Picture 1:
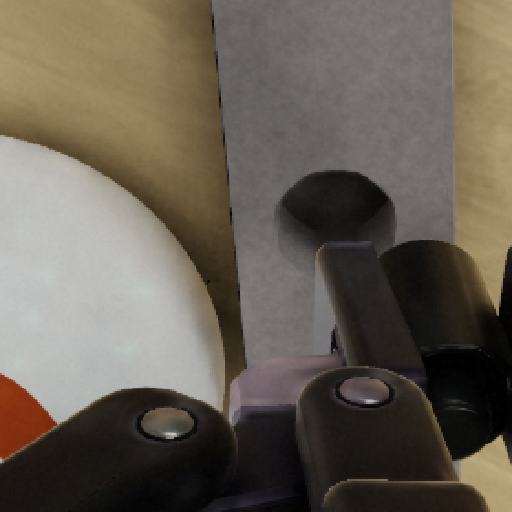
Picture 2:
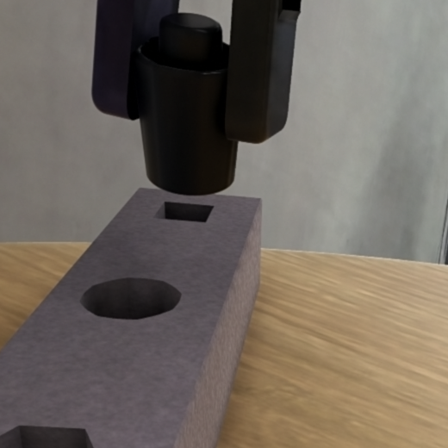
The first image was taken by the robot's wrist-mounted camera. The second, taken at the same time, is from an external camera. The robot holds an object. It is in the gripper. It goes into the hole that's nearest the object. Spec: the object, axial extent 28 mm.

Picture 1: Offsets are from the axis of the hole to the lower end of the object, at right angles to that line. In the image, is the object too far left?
No
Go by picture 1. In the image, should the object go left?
Yes
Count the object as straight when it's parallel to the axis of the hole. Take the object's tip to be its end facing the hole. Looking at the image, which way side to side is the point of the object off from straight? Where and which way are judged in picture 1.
Left
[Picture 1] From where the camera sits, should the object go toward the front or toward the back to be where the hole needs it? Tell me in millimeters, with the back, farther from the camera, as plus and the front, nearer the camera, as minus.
+2.1 mm
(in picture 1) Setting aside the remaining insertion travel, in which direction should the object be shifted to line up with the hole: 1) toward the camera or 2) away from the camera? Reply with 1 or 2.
2
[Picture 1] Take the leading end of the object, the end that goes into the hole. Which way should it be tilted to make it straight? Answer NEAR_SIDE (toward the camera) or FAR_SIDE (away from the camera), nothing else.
FAR_SIDE
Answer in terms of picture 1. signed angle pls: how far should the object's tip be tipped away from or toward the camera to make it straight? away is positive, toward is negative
+10°
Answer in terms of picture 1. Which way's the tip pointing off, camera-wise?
Toward the camera.
